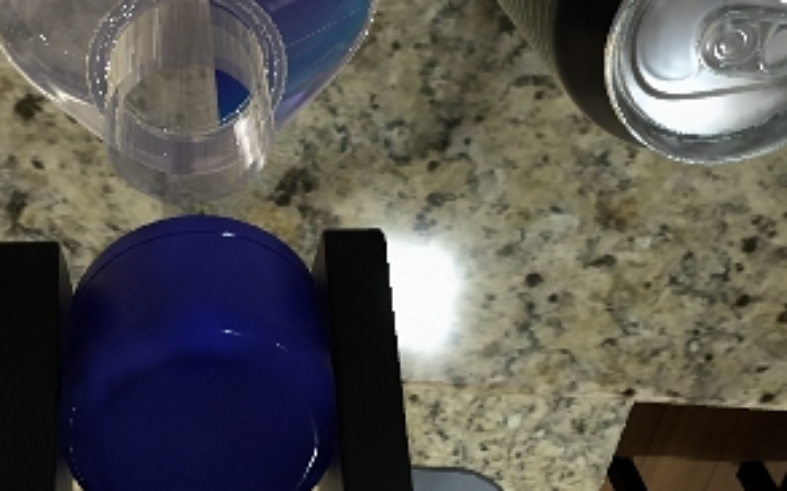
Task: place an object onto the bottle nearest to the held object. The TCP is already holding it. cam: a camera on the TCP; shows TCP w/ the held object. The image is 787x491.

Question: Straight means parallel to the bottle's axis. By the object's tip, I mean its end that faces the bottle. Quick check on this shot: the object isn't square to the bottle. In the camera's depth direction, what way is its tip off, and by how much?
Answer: Away from the camera, 2°

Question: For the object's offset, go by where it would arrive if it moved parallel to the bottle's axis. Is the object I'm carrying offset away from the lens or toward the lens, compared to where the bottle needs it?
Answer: It's offset away from the lens.

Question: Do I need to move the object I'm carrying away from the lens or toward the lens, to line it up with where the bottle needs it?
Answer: I need to move it toward the lens.
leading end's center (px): x=197, y=323
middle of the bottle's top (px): x=189, y=131
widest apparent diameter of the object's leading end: 253 px
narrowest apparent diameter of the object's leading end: 208 px
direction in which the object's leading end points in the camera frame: [-0.07, -0.43, 0.90]

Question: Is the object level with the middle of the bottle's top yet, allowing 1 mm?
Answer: no
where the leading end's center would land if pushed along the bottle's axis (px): x=191, y=187
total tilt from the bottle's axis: 2°
